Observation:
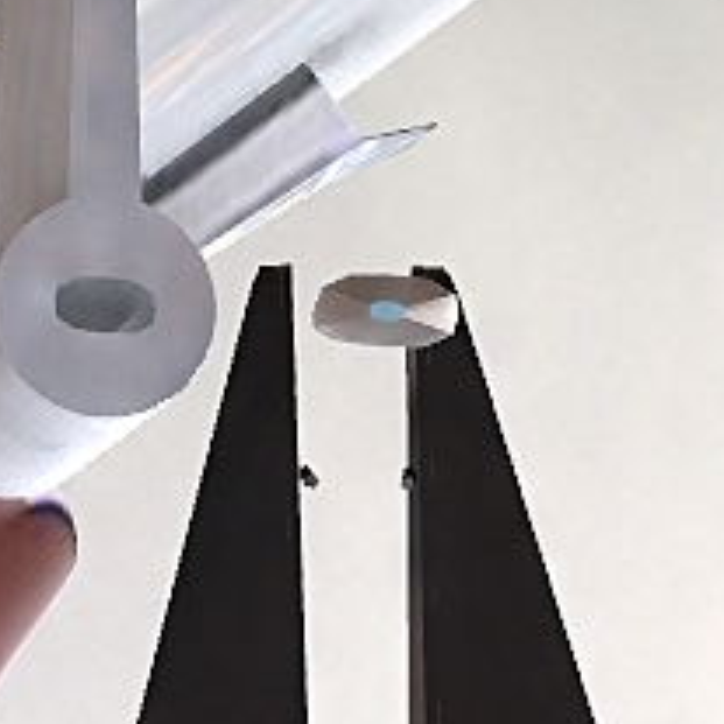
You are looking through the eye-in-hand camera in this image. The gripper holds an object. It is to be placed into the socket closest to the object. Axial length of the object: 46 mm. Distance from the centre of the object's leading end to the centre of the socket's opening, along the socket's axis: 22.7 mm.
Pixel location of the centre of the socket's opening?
[105, 305]

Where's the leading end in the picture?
[360, 318]

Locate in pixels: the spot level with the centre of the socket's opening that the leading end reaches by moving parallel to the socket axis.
[243, 397]

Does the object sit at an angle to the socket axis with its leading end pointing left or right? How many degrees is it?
right, 15°

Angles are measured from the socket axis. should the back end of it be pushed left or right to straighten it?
right

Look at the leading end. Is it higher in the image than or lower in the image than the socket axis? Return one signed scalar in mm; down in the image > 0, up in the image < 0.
5

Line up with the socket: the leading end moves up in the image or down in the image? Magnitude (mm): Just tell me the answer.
up, 5 mm

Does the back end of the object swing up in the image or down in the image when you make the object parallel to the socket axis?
up

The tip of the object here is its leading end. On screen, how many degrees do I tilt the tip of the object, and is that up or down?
11°, down

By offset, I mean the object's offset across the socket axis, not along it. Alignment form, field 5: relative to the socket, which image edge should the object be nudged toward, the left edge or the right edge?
Left edge

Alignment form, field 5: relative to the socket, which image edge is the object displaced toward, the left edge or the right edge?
Right edge

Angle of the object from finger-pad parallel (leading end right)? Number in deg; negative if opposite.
1

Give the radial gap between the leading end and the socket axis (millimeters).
9 mm

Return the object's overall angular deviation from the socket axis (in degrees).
19°
